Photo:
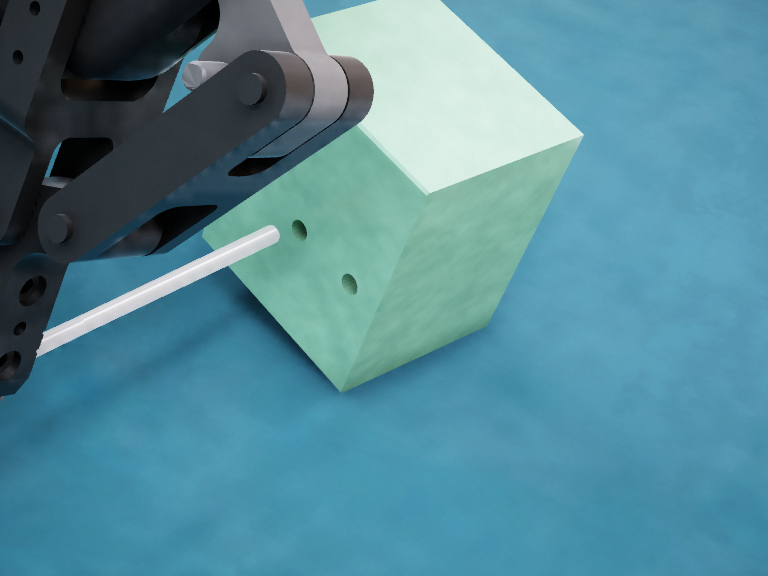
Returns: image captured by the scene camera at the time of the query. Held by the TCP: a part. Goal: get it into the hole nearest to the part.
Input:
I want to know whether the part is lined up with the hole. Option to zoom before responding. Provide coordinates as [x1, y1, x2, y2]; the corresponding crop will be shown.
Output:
[160, 140, 340, 320]
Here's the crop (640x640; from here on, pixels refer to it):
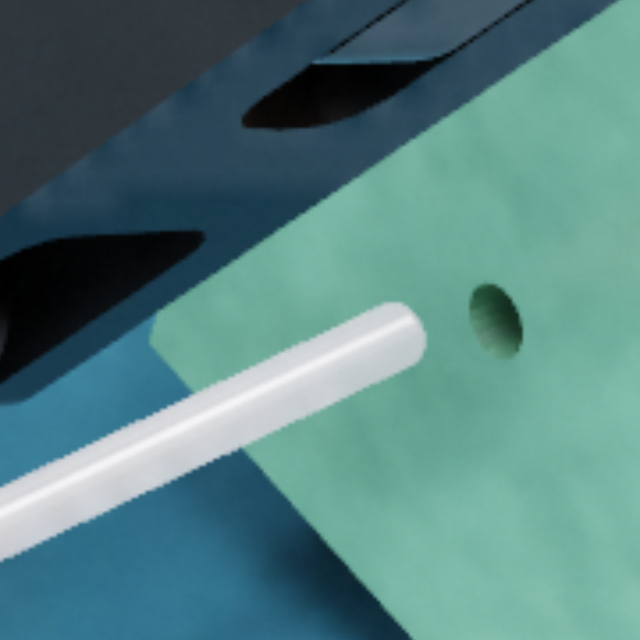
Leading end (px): [405, 330]
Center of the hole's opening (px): [495, 321]
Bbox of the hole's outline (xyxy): [469, 283, 522, 359]
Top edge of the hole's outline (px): [481, 283]
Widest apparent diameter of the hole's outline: 80 px
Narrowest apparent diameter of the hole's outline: 48 px
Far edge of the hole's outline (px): [473, 329]
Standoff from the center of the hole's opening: 0.7 cm
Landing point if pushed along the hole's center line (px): [484, 301]
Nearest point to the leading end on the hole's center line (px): [417, 350]
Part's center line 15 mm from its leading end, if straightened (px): [227, 396]
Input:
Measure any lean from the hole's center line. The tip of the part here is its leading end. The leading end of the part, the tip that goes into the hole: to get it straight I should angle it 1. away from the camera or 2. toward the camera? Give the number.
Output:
2
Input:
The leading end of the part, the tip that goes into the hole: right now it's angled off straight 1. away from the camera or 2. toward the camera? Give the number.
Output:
1
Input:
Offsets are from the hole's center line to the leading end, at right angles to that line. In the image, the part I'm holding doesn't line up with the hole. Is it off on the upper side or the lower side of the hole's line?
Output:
upper
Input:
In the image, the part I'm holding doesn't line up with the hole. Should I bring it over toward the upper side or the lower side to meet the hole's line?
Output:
lower
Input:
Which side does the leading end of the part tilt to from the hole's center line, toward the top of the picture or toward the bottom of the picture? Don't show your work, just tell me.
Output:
Up
